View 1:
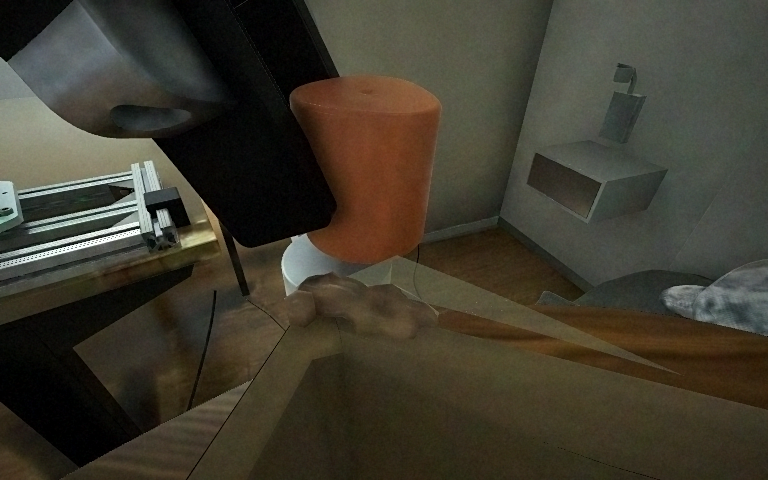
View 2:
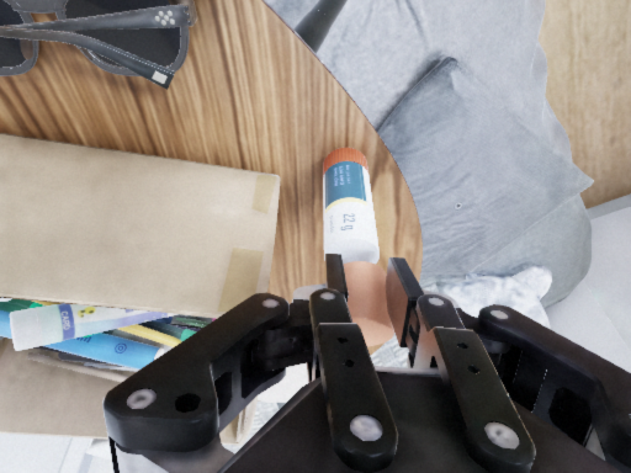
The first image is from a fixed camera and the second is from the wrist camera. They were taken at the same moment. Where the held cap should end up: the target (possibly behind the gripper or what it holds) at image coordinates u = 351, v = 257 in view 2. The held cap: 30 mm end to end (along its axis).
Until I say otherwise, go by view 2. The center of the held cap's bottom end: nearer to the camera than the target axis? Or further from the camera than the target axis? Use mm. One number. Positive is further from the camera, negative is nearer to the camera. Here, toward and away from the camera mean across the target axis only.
6.6
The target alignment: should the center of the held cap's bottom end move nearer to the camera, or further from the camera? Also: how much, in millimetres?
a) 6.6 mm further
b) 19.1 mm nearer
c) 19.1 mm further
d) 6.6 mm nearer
d
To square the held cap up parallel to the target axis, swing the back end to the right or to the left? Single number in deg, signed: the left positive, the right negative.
-1
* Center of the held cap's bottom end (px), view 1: (365, 225)
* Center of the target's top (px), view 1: (337, 256)
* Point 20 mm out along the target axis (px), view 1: (334, 184)
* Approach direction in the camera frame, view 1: [-0.05, 0.79, 0.61]
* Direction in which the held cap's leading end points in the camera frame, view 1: [-0.06, 0.79, 0.62]
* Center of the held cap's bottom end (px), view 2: (357, 278)
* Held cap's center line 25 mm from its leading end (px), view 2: (360, 325)
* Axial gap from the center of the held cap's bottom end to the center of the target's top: 8.4 mm
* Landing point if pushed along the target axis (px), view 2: (356, 265)
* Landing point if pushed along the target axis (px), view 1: (364, 252)
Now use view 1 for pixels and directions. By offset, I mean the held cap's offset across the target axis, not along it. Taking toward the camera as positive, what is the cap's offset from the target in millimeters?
-1.6 mm
